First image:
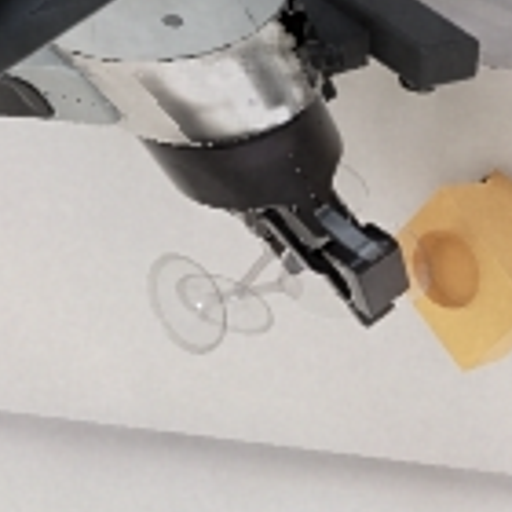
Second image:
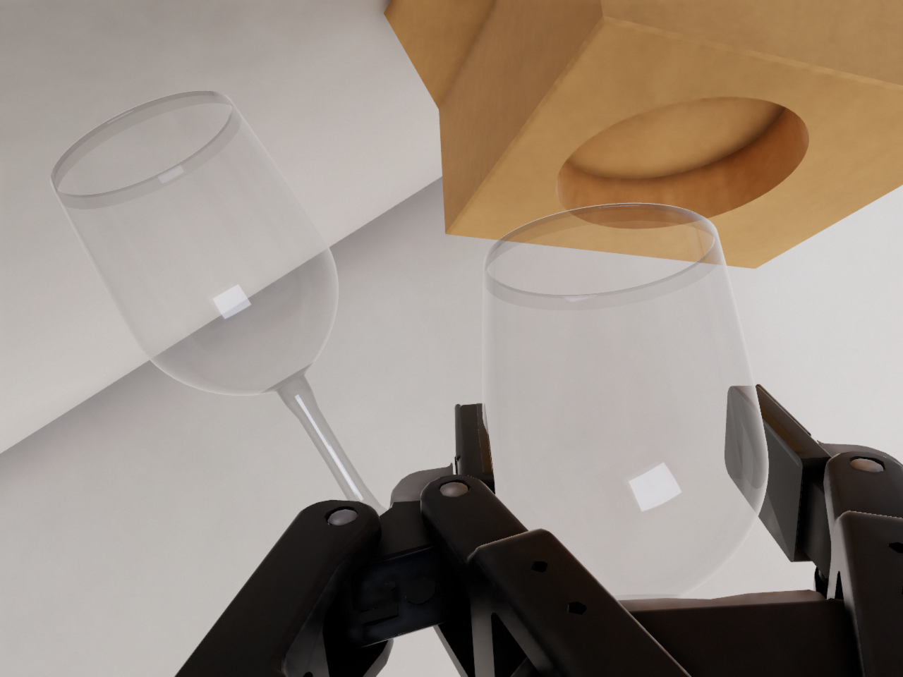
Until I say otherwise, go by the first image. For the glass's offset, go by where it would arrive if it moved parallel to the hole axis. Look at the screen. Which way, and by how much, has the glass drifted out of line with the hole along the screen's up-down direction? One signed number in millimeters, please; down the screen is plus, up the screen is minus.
-10 mm
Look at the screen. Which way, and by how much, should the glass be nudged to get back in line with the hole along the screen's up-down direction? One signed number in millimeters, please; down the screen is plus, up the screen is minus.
+10 mm
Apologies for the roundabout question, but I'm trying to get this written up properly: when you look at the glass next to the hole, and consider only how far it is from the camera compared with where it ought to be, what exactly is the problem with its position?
It's too far from the camera
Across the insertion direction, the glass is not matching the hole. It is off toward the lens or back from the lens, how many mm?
Back from the lens, 17 mm.
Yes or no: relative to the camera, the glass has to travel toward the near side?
Yes
